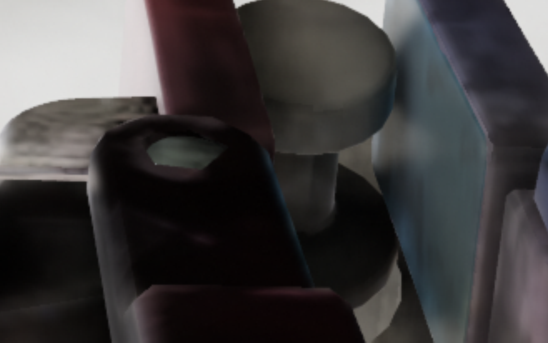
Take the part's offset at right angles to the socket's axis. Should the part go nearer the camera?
Yes
